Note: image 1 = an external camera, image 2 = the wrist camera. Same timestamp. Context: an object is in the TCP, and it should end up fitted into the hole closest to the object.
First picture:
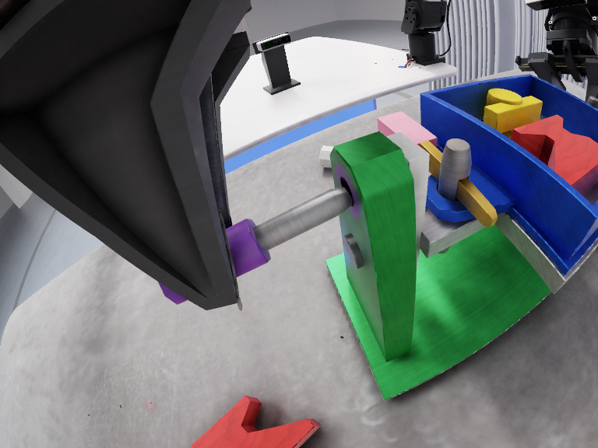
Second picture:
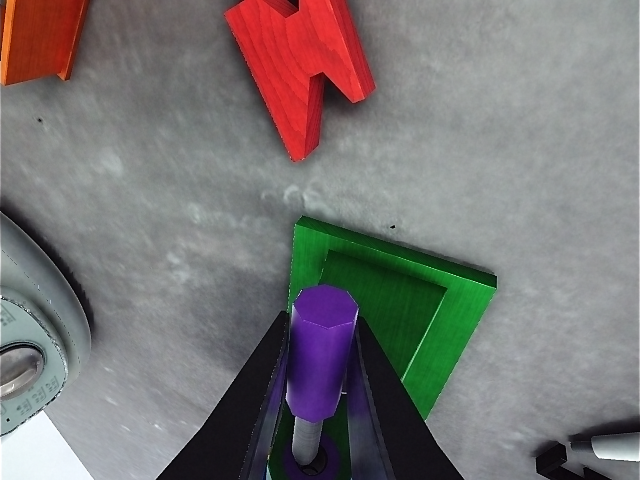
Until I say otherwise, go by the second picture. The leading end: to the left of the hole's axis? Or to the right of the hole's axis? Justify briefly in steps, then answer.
Leading end at (303, 456), hole at (311, 458)
Gap along the axis ≈ 0.8 mm
Pushed straight in, it lands at (303, 457)
Its miss has a component of 8.2 px to the left
Scale that way ≈ 3.2 px/mm
Offset = 8.2 / 3.2 = 2.6 mm
Answer: left
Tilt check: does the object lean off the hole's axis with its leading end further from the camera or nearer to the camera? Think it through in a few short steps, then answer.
If it were straight, the object would be seen about 24° from end-on
It's seen about 29° from end-on
Its tail end leans 29 - 24 = 5° further from the camera, so its leading end points nearer to the camera
Answer: nearer
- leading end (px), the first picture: (348, 195)
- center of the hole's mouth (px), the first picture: (347, 191)
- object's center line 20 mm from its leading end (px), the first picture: (286, 225)
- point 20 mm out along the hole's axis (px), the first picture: (286, 216)
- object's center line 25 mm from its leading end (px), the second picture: (311, 407)
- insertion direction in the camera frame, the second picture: [-0.10, 0.80, 0.59]
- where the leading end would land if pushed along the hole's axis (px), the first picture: (350, 194)
